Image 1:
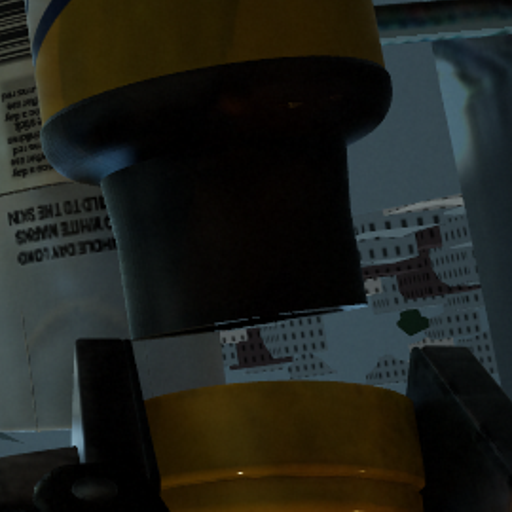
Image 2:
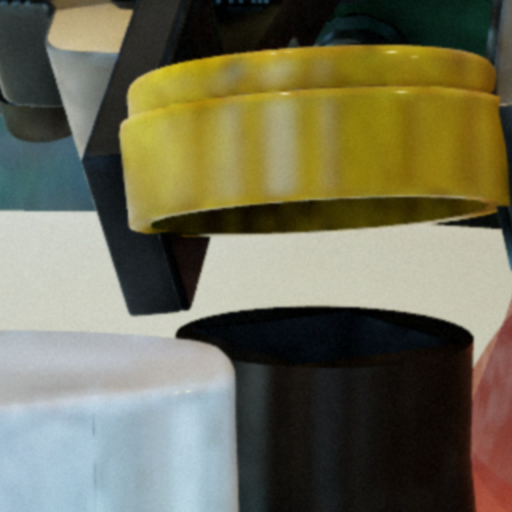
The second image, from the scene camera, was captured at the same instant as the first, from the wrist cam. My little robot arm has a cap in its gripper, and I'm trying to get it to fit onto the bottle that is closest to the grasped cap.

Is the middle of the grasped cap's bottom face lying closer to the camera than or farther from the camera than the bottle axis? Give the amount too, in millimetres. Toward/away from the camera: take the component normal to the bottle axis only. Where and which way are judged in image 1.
closer, 0.2 mm

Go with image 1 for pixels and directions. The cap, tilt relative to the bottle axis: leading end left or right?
right

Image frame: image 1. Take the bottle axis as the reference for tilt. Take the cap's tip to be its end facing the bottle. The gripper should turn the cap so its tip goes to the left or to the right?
So the tip goes to the left.

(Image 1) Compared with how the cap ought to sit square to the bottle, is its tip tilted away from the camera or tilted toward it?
Away from the camera

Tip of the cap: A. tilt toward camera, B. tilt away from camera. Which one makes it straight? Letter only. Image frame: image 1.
A
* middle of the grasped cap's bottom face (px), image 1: (259, 419)
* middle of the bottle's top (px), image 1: (248, 323)
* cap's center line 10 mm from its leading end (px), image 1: (266, 497)
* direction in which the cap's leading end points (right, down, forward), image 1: [-0.02, -0.91, 0.41]
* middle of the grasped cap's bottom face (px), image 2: (319, 216)
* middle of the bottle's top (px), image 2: (324, 334)
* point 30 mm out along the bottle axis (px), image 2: (325, 51)
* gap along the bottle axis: 12.6 mm
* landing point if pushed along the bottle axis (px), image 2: (318, 334)
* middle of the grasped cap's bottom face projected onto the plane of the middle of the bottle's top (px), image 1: (244, 324)

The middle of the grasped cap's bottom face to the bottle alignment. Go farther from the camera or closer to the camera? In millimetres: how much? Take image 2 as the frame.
closer, 0.2 mm
